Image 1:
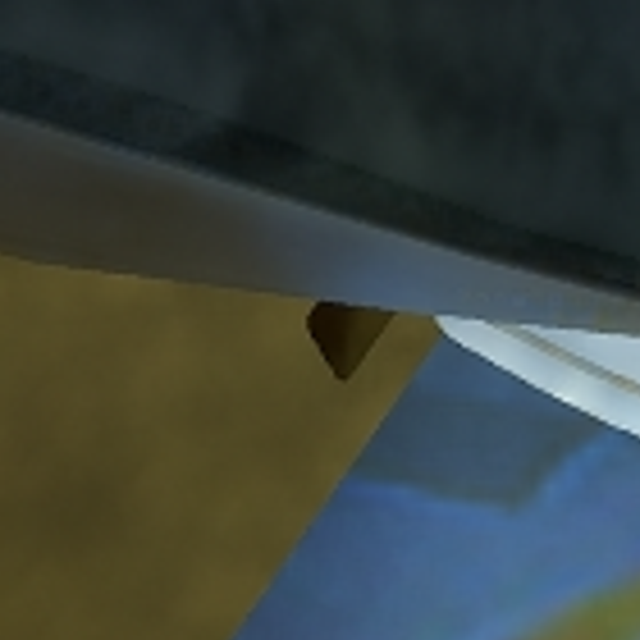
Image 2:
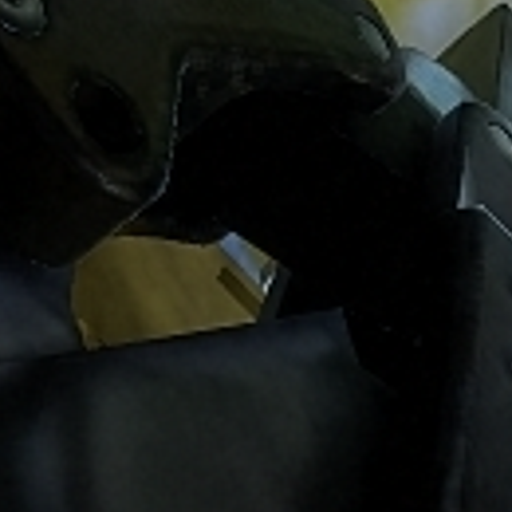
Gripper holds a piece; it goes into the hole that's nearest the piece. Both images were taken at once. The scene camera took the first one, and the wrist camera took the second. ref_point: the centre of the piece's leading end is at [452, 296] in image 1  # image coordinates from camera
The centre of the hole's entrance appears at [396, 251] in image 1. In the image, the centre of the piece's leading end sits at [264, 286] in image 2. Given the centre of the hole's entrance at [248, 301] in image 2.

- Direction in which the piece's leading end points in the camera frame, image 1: [-0.85, -0.13, 0.51]
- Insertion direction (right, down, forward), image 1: [-0.86, -0.13, 0.50]
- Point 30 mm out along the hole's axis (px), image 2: [408, 176]
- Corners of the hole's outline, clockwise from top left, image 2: [222, 263], [279, 321], [275, 339], [216, 279]
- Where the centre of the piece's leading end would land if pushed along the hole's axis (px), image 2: [253, 295]
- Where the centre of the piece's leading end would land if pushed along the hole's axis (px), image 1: [408, 290]

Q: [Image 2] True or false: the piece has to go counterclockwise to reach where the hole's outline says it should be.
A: False.

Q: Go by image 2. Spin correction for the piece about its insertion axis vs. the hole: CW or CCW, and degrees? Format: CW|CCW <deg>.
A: CW 25

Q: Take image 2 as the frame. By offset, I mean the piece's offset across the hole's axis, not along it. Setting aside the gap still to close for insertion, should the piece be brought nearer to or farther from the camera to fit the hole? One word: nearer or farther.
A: nearer

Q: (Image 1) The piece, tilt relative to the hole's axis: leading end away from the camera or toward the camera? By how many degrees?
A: 0 degrees
